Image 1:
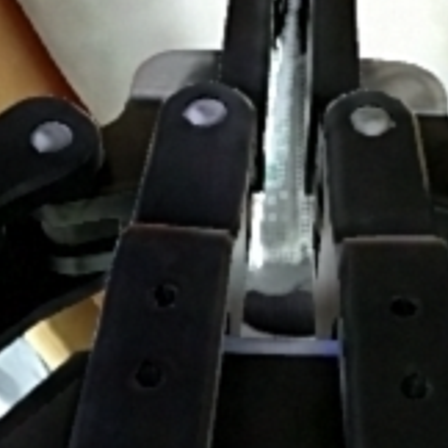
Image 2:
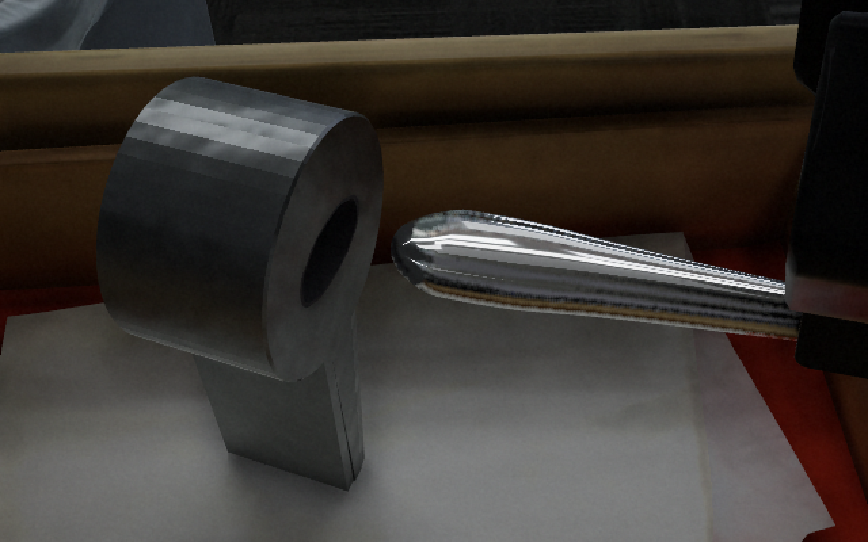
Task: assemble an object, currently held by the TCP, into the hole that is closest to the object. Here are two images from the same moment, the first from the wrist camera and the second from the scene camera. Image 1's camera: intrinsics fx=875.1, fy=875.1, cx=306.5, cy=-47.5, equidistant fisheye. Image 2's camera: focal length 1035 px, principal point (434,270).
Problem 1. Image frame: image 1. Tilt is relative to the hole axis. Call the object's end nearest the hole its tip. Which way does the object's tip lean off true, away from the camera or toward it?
Away
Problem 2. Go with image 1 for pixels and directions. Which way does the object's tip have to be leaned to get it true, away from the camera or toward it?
Toward
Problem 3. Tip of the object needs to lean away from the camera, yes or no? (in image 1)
No
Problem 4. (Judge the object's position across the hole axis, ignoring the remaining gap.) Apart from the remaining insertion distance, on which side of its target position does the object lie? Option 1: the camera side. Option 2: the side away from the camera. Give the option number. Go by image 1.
1
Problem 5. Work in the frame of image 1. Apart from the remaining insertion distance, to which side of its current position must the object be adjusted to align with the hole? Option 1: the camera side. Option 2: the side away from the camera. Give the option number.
2
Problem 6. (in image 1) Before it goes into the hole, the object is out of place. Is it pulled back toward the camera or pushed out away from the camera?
Pulled back
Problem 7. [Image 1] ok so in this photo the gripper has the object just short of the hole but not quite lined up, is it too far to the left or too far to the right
too far to the left
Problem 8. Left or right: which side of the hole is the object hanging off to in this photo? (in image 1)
left
